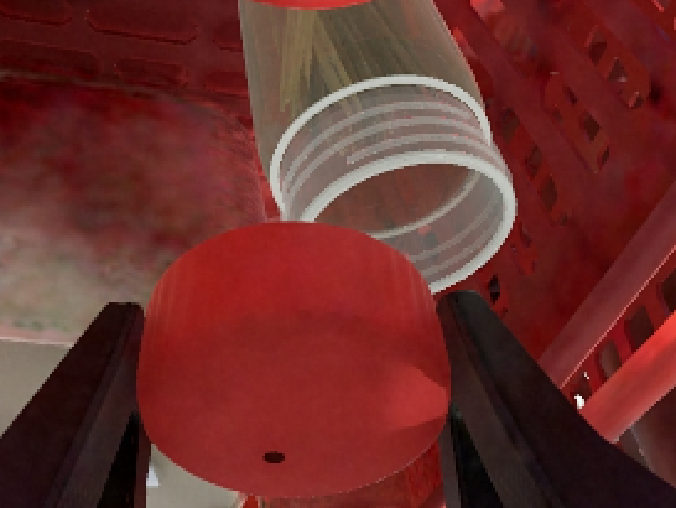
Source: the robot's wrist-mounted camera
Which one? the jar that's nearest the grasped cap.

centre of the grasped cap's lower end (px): (291, 334)
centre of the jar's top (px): (407, 239)
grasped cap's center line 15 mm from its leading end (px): (294, 411)
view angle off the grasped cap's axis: 45°
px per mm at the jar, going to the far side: 4.1
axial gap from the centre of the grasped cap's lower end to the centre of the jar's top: 7.9 mm
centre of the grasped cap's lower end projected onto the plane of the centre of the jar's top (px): (285, 292)
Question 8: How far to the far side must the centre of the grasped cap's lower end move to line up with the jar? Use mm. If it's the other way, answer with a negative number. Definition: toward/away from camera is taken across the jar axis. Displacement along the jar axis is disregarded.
-6.2
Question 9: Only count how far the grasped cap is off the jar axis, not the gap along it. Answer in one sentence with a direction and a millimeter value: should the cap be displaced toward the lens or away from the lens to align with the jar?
It should be displaced 6.2 mm toward the lens.
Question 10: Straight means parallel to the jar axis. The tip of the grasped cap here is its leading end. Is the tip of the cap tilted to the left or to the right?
The tip is tilted to the right.
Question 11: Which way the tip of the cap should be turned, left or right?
It should be turned to the left.
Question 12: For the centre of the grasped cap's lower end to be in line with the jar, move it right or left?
right
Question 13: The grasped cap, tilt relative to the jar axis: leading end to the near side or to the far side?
far side
